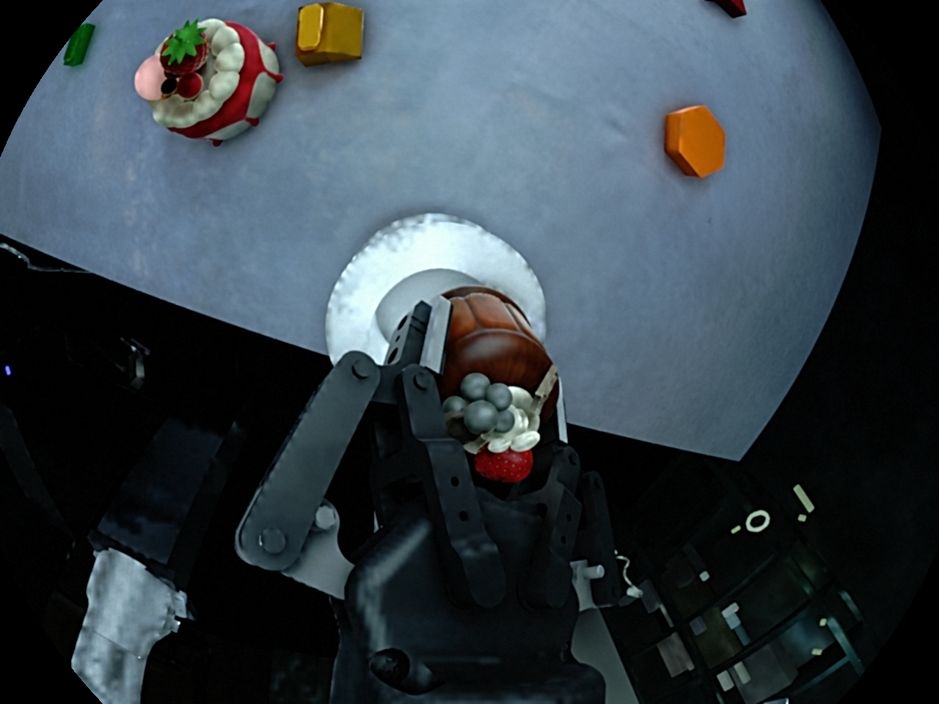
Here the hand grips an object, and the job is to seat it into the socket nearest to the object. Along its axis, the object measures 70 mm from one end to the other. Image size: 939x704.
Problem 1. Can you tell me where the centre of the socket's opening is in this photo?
(438, 337)
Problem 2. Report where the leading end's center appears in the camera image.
(469, 350)
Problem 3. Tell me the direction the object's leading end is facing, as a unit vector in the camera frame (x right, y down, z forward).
[-0.22, -0.41, 0.89]
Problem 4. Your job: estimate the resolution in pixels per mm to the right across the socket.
2.1
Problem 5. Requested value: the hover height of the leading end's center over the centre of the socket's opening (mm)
2.9 mm
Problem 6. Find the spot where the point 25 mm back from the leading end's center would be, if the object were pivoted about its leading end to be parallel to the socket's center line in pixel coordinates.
(479, 378)
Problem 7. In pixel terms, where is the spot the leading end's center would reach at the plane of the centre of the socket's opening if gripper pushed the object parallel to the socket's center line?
(468, 348)
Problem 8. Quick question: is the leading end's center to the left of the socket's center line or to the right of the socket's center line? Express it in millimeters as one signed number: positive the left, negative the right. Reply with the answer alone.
-12.1
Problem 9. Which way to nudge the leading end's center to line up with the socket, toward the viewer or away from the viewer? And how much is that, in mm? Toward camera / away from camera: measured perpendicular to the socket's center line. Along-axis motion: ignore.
Toward, 9.6 mm
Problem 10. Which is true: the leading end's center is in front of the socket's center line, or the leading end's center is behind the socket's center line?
Behind
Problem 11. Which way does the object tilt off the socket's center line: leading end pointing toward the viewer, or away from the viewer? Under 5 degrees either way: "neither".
neither
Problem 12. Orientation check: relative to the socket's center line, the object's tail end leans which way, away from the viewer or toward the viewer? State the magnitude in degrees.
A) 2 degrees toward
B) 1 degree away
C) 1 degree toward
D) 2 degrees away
A
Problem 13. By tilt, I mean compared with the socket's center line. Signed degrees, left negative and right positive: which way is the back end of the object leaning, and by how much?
+4°
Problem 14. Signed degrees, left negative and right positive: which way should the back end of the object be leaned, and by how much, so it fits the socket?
-4°
